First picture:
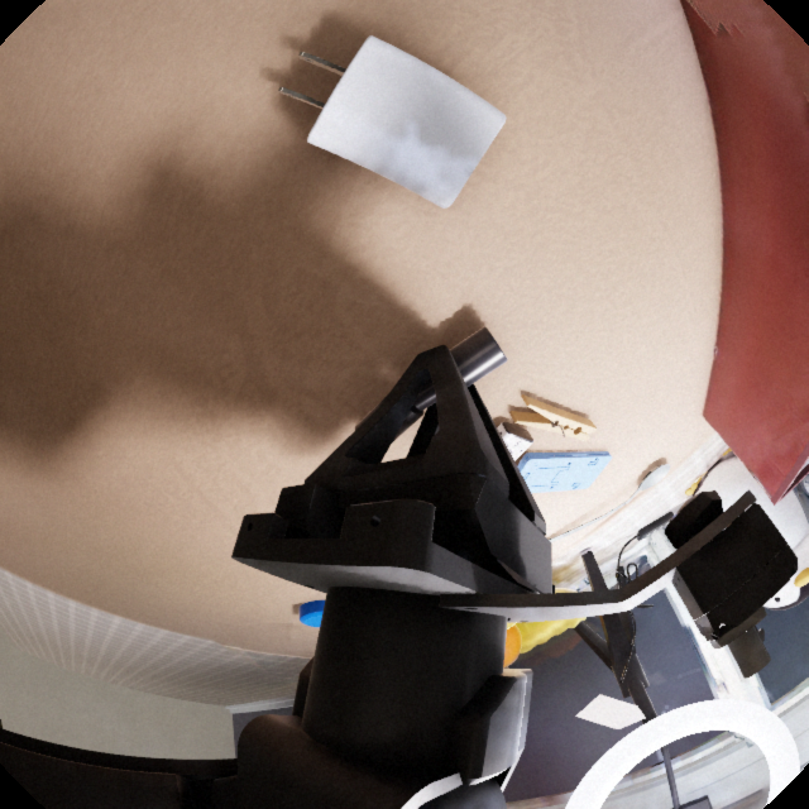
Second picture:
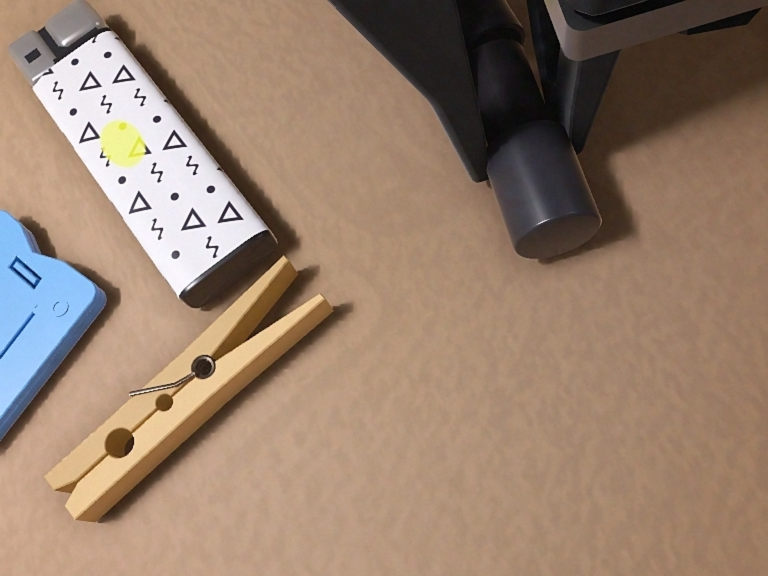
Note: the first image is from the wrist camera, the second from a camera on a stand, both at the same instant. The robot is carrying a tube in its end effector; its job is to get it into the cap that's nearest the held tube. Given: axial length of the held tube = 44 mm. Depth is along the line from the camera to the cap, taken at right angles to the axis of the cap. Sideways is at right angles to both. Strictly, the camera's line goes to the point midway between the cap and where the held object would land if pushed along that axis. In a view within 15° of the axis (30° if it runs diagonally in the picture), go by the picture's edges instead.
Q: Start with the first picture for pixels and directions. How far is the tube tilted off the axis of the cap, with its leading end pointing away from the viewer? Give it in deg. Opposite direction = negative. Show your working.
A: If it were straight, the tube would be seen about 71° from end-on
It's seen about 75° from end-on
Its tail end leans 75 - 71 = 4° away from the viewer, so its leading end points toward the viewer
Answer: -4
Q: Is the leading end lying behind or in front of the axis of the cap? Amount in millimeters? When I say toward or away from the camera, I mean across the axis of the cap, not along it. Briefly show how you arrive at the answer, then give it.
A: The first picture: leading end at (414, 397), cap at (410, 400)
The second picture: leading end at (492, 61), cap at (489, 54)
Let g be the gap along the axis, d the offset away from the first picture's camera, and s the offset downward in the first picture
s ≈ 0.4 mm
In the first picture it looks 1.9 mm out along the axis: 0.94 g + 0.34 d = 1.9
In the second picture it looks 0.0 mm across the axis (right is positive): -0.79 d - 0.62 s = 0.0
Solving: g = 2.1 mm, d = -0.3 mm
Answer: in front, 0.3 mm
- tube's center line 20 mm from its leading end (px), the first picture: (451, 373)
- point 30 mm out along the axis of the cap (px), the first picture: (459, 354)
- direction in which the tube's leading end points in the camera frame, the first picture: [-0.80, 0.53, 0.29]
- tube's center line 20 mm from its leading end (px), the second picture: (521, 137)
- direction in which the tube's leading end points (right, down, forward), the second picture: [-0.24, -0.89, 0.39]
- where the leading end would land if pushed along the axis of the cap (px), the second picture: (488, 53)
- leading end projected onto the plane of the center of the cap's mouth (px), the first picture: (410, 400)
